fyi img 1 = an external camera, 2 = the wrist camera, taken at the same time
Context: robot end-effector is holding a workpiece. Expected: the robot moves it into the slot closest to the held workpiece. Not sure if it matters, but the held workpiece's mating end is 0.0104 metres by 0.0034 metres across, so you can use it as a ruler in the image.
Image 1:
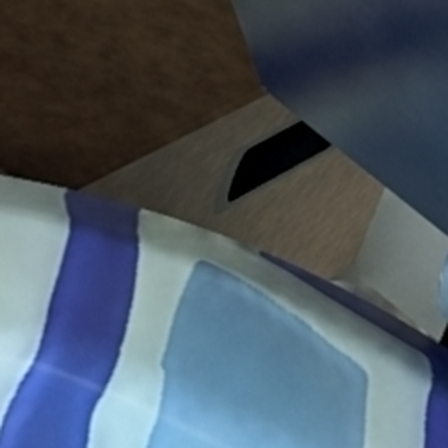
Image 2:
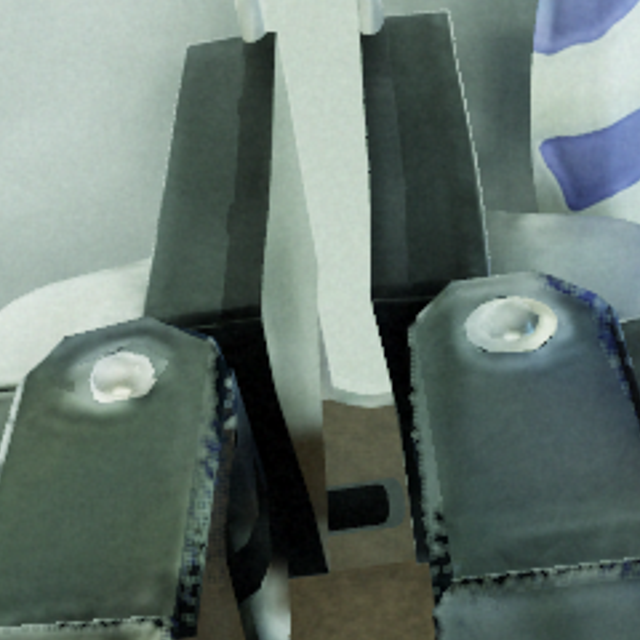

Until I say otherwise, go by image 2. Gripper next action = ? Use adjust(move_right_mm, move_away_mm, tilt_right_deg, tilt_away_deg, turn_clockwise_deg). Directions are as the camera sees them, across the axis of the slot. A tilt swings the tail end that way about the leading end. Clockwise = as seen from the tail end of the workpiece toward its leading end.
adjust(-6.3, -4.0, -1, 0, -11)
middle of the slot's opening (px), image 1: (290, 148)
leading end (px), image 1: (298, 295)
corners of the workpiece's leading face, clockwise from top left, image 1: (263, 296), (349, 261), (331, 294), (245, 331)
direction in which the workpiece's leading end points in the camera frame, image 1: [-0.75, -0.60, 0.27]
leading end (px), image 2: (372, 400)
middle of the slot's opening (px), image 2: (320, 512)
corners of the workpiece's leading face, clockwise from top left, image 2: (319, 389), (431, 389), (427, 412), (314, 412)
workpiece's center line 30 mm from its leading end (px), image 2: (325, 101)
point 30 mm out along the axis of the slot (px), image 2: (260, 227)
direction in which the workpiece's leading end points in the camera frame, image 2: [0.13, 0.82, 0.55]
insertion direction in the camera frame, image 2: [0.15, 0.82, 0.55]
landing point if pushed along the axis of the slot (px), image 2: (384, 467)
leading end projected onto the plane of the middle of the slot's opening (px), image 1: (216, 227)
